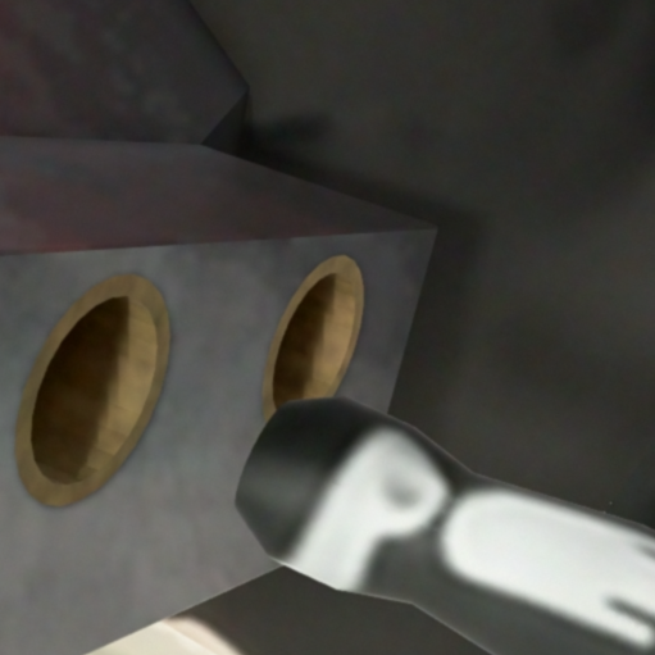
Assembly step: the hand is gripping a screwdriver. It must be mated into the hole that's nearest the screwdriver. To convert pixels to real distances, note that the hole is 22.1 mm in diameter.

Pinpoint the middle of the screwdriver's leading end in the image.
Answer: [265, 456]
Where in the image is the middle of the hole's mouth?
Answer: [97, 390]
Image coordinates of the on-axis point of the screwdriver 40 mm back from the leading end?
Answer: [588, 604]
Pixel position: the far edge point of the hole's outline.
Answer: [142, 408]
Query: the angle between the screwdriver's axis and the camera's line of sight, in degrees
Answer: 76°
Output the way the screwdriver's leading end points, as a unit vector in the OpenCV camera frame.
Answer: [-0.91, -0.40, 0.11]
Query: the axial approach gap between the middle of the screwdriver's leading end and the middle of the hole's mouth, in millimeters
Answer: 18.4 mm
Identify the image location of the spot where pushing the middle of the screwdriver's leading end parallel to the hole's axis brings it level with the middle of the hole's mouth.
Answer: [129, 402]
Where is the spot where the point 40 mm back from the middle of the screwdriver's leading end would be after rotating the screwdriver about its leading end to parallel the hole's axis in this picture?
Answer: [588, 584]
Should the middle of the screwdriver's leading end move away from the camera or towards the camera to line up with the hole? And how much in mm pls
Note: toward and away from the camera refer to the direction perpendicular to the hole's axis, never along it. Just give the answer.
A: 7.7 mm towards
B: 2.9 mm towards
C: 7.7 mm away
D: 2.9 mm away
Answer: A
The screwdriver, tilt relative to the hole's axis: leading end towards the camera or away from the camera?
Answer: Towards
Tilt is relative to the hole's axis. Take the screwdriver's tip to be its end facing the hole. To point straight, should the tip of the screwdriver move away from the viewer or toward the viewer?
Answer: away
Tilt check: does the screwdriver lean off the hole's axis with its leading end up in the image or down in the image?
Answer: Up
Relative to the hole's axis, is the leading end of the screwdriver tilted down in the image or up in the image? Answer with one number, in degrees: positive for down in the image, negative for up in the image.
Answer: -3
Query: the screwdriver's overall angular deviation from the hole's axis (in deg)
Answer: 10°
